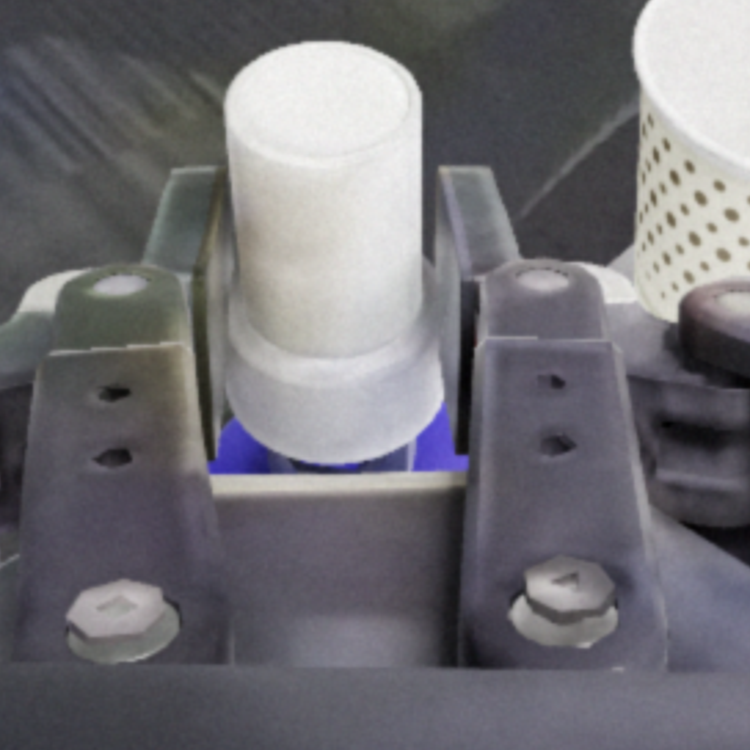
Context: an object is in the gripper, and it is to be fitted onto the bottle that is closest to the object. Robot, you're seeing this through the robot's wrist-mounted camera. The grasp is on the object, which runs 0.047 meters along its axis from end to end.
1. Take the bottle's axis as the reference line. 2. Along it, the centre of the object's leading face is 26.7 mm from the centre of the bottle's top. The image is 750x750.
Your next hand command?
Move the object 13.9 mm away from the camera. Then slide it straight on.
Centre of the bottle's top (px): [341, 415]
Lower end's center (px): [337, 377]
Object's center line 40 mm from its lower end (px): [327, 146]
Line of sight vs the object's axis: 40 degrees
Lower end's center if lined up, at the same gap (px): [335, 298]
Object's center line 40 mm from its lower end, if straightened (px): [324, 151]
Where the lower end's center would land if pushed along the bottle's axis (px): [343, 492]
